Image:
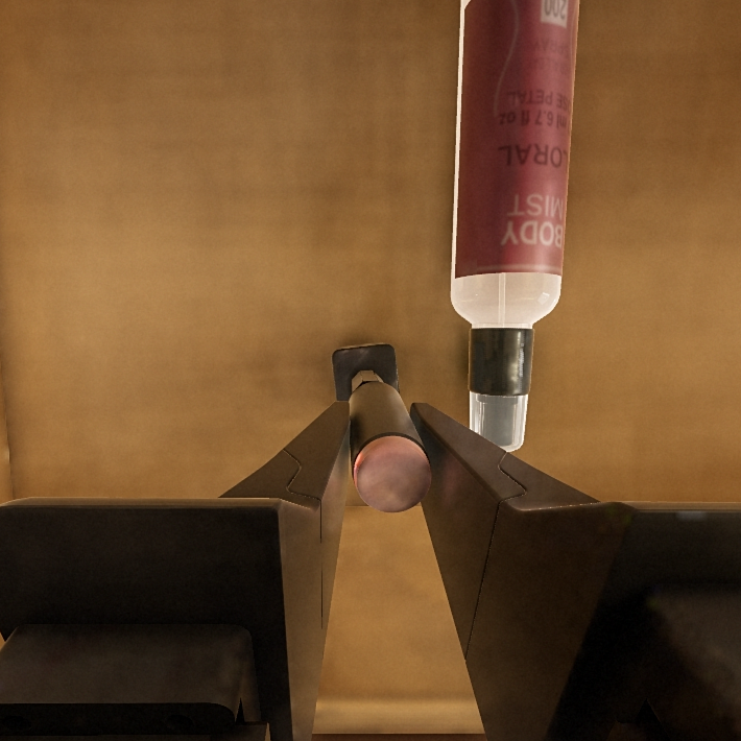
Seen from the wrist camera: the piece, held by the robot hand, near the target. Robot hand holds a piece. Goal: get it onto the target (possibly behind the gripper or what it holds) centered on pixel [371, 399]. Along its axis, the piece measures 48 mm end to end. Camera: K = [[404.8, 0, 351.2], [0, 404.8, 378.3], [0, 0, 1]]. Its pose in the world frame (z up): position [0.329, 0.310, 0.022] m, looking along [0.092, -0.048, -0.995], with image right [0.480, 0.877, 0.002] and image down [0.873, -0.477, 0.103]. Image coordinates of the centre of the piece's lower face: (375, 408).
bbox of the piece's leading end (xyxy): [347, 381, 403, 434]
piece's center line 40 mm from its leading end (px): (389, 464)
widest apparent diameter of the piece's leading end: 56 px
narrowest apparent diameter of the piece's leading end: 53 px
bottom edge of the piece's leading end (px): (374, 434)
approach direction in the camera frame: [0.00, -0.10, 0.99]
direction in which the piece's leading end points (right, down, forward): [-0.02, -0.22, 0.97]
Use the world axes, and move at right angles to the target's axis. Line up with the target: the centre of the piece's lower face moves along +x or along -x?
-x
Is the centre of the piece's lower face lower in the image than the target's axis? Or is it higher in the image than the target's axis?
lower
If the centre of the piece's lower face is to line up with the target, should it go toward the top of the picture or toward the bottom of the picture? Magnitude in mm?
up, 2.1 mm
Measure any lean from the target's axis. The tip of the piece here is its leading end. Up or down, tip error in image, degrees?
Up 7°
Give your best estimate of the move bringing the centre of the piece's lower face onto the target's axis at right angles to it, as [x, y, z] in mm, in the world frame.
[-2.3, 0.1, 0.0]
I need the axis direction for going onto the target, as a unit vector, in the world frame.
[0.00, 0.00, -1.00]
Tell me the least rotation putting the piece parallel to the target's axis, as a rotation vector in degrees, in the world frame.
[-3, -7, 0]
